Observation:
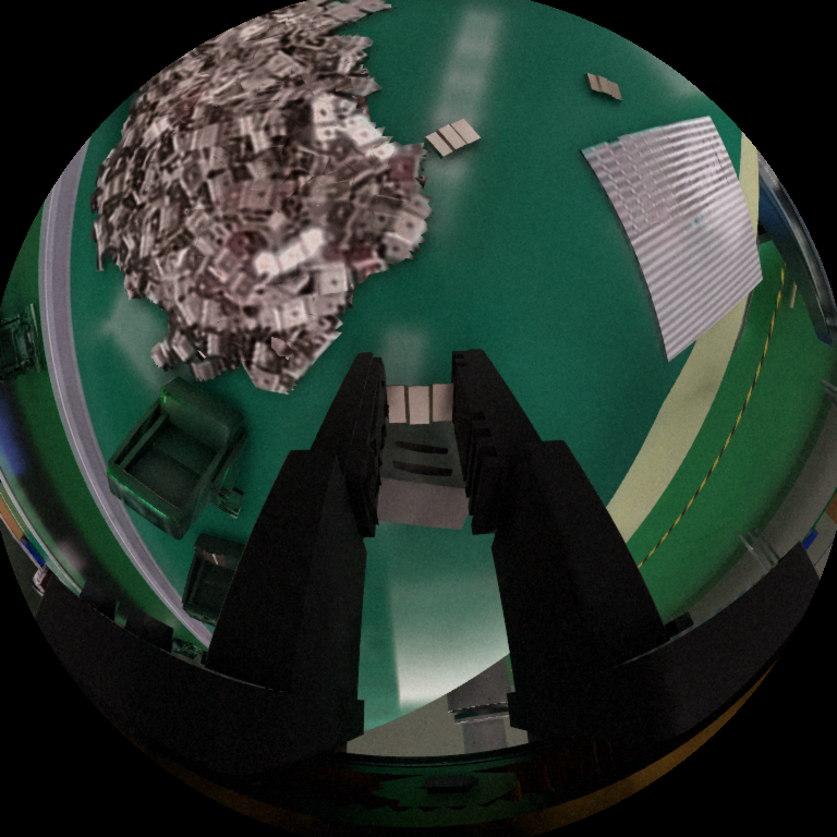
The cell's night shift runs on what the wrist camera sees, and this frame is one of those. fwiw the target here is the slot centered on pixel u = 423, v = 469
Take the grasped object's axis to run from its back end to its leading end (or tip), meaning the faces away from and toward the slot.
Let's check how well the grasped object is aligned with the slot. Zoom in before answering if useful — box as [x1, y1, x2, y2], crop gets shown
[340, 310, 530, 500]
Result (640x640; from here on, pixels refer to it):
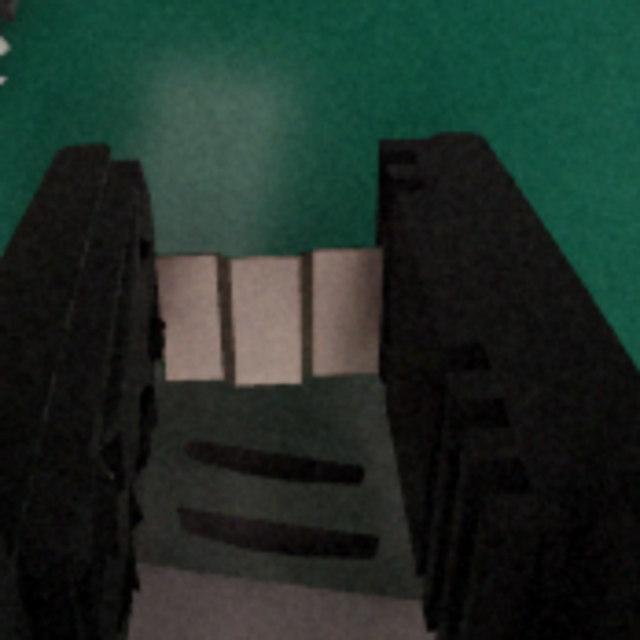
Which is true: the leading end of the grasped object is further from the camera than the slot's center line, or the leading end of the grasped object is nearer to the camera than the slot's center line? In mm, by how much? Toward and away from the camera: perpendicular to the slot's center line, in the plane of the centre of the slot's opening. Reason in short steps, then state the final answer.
Leading end at (278,372), slot at (281,538)
Gap along the axis ≈ 19.5 mm
Pushed straight in, it lands at (228,575)
Its miss has a component of 48.8 px nearer to the camera
Scale that way ≈ 7.06 px/mm
Offset = 48.8 / 7.06 = 6.9 mm
=> Nearer, 6.9 mm
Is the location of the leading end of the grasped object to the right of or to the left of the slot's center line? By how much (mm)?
Left, 3.5 mm
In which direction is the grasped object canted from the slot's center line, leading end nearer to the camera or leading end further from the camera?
Further
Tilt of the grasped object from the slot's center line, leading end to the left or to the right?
Right
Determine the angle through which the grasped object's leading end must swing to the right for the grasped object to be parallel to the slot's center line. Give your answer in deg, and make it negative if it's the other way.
-12
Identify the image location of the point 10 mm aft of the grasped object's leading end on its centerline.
(275,250)
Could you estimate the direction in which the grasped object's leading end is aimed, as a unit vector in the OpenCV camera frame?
[0.03, 0.83, 0.55]
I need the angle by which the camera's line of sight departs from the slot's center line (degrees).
54°
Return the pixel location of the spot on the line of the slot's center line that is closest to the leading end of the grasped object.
(333,345)
